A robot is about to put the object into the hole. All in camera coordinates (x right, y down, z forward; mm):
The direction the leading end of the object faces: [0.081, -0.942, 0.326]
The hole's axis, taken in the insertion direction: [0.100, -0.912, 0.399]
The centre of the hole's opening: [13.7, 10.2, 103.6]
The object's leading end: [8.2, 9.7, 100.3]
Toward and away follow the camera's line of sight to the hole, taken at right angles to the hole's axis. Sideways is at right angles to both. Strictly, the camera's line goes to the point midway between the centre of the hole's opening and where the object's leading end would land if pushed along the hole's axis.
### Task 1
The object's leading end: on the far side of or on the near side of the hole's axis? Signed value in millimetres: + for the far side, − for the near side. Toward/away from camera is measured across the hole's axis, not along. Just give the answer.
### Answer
-3.6
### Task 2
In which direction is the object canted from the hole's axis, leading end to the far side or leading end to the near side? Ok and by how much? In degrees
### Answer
5° to the near side
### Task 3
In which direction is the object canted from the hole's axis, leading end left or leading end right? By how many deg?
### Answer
1° left
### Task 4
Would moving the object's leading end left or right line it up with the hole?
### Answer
right
